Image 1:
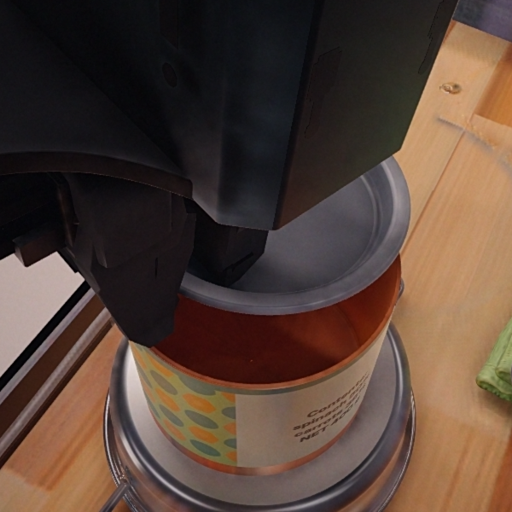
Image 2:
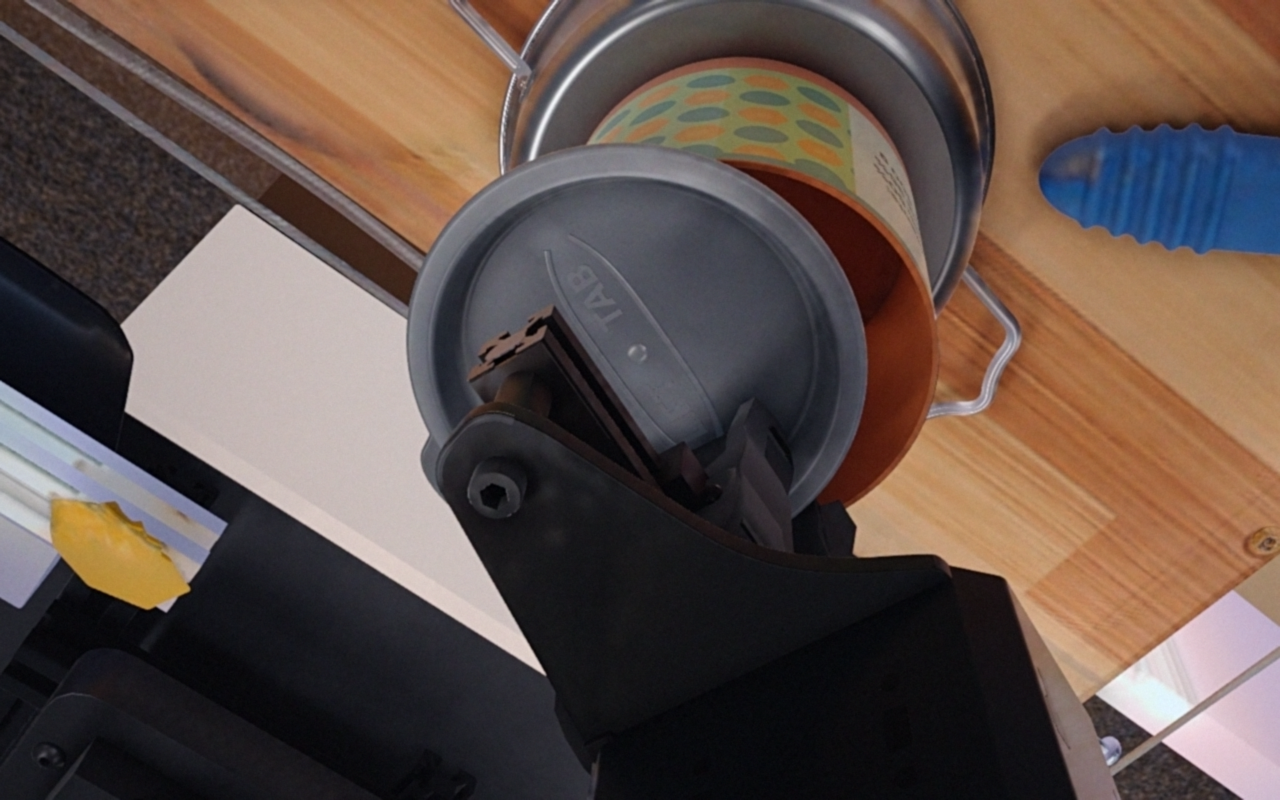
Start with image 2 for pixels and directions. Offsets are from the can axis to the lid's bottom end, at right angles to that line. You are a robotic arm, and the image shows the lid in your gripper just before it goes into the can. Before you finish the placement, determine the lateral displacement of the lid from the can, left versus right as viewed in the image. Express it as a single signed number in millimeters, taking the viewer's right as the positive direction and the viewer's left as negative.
-12.3 mm
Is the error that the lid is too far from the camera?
No
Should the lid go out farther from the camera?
Yes
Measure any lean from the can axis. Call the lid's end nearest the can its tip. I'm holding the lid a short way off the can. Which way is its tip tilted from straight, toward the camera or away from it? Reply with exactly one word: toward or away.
away
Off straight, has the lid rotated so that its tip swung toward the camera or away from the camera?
Away from the camera
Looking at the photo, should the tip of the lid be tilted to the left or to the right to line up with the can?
To the left.
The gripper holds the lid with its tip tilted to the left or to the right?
The tip is tilted to the right.
